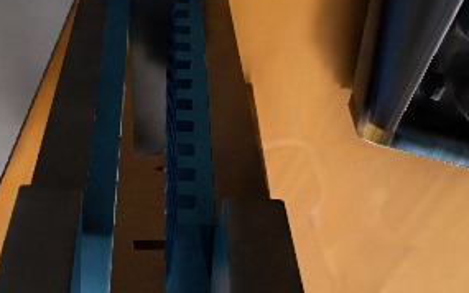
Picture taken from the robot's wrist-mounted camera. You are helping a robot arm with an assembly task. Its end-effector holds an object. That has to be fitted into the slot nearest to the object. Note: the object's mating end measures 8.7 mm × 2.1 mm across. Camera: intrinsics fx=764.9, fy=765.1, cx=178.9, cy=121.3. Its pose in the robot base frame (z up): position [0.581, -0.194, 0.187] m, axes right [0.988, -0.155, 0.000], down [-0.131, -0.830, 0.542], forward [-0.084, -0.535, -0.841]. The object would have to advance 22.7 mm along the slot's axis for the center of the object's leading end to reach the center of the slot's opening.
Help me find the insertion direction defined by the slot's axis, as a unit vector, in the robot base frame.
[-0.14, -0.99, 0.00]
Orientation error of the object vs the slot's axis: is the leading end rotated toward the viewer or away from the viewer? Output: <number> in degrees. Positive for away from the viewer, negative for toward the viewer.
+5
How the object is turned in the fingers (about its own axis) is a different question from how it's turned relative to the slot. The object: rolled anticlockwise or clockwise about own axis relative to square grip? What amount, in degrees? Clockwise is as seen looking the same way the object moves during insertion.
0°
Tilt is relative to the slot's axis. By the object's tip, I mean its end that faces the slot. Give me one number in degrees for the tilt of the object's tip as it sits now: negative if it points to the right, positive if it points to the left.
+4°
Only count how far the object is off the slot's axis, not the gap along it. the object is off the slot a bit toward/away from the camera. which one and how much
toward, 2.9 mm
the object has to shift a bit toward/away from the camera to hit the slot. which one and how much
away, 2.9 mm
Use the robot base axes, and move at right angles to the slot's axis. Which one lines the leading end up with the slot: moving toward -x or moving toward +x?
+x
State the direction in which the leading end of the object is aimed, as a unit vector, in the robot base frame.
[-0.22, -0.97, -0.09]
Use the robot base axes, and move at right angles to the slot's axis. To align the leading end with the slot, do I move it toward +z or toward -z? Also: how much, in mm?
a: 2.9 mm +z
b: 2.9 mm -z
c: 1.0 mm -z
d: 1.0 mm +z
b
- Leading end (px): (148, 157)
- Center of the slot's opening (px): (156, 244)
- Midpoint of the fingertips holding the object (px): (152, 27)
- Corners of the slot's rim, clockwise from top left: (132, 240), (181, 239), (181, 249), (132, 249)
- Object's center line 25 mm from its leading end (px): (155, 32)
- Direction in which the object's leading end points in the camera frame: [-0.07, 0.79, 0.61]
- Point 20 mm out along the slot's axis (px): (153, 160)
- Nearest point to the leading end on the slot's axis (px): (153, 147)
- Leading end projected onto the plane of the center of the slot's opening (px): (152, 255)
